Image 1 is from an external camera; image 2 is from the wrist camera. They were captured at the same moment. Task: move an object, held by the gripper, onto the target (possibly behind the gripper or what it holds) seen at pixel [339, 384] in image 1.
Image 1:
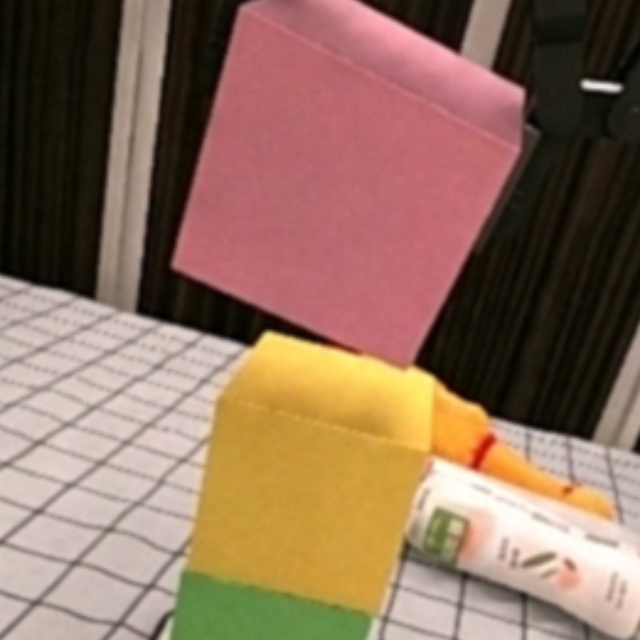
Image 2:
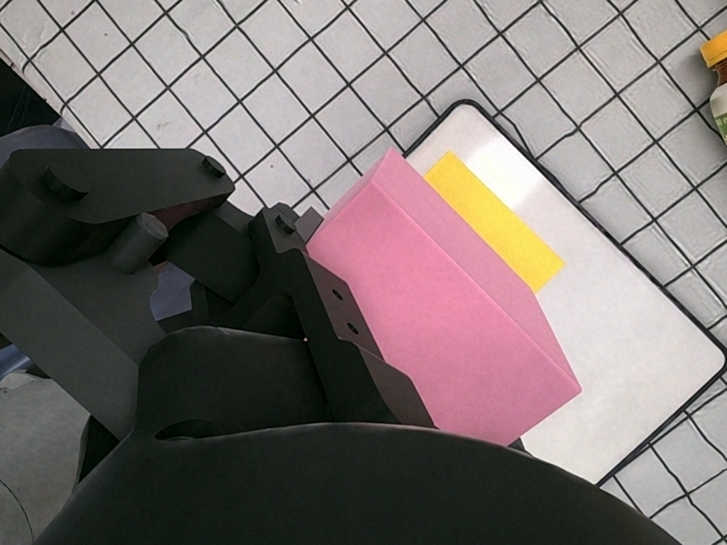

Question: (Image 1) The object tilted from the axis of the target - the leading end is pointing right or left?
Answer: Left

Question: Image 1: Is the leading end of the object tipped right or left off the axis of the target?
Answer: Left

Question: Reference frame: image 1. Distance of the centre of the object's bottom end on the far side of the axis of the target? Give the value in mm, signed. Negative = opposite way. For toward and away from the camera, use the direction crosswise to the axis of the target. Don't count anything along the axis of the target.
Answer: -20

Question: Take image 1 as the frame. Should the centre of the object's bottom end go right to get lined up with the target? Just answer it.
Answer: Yes

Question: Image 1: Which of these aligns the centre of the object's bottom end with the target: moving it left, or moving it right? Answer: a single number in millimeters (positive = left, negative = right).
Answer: -15

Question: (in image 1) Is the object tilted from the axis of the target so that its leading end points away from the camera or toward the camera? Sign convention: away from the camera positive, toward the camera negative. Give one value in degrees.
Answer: 13

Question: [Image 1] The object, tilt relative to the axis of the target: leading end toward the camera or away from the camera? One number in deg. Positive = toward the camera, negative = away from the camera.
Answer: -13

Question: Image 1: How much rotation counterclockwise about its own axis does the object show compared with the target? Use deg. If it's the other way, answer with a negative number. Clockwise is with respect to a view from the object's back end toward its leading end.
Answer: -1

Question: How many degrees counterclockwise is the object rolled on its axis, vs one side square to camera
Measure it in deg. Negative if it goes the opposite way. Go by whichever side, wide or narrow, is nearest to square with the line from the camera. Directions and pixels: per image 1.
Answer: -4
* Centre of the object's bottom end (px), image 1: (321, 271)
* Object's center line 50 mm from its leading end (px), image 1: (380, 122)
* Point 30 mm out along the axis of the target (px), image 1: (359, 307)
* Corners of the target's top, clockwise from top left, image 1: (265, 330), (435, 376), (431, 451), (215, 394)
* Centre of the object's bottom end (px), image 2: (391, 285)
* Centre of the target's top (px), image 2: (449, 265)
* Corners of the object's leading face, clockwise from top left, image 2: (392, 145), (532, 288), (390, 405), (257, 282)
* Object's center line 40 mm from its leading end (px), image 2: (382, 332)
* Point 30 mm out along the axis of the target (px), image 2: (455, 268)
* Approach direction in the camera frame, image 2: [0.08, -0.06, 1.00]
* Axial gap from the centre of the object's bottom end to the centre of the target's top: 44 mm
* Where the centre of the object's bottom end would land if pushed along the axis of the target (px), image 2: (393, 277)
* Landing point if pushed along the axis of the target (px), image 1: (293, 395)
